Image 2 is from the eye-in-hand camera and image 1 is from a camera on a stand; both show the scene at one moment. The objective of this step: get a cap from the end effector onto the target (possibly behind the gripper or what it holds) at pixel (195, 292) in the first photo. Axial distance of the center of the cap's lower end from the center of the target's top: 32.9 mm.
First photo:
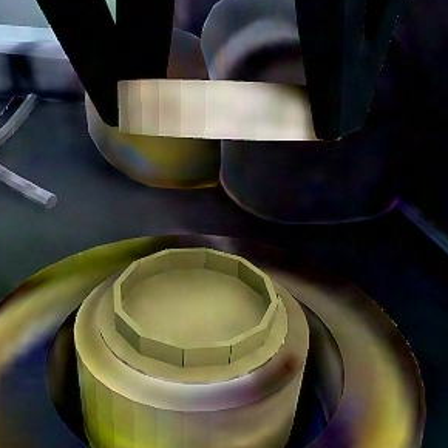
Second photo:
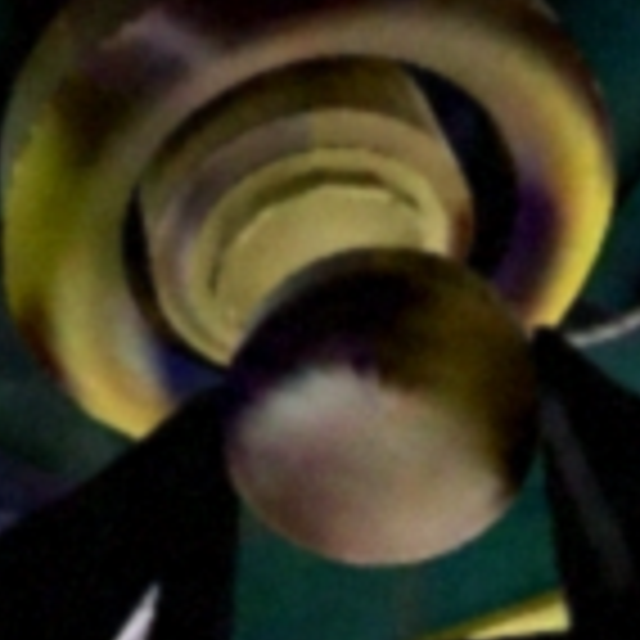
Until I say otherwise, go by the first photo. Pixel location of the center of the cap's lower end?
[230, 134]
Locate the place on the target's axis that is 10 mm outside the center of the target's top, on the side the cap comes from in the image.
[197, 252]
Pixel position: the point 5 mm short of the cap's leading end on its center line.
[231, 106]
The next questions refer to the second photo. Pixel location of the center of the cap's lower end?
[384, 390]
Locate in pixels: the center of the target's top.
[328, 280]
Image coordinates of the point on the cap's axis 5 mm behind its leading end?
[383, 408]
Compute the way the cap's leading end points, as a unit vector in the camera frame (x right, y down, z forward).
[-0.08, -0.24, 0.97]
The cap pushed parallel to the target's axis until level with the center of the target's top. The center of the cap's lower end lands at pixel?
[333, 241]
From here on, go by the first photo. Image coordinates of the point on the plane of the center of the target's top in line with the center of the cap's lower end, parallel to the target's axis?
[219, 279]
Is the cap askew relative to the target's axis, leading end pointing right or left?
Right
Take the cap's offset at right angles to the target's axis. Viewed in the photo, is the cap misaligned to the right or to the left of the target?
Right
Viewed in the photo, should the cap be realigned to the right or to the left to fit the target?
Left
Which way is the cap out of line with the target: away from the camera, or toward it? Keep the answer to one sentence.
It is out of line away from the camera.
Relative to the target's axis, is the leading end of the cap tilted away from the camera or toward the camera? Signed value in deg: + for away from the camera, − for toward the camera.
-21
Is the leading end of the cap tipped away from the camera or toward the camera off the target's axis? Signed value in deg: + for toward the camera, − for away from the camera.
21
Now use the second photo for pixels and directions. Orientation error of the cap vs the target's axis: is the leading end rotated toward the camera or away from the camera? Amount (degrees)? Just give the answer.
Away, 18°
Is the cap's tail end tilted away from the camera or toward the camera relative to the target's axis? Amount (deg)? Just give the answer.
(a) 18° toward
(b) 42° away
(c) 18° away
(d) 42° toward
a
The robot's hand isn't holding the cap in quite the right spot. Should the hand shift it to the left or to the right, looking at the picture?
It should shift it to the left.
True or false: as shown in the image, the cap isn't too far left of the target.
True
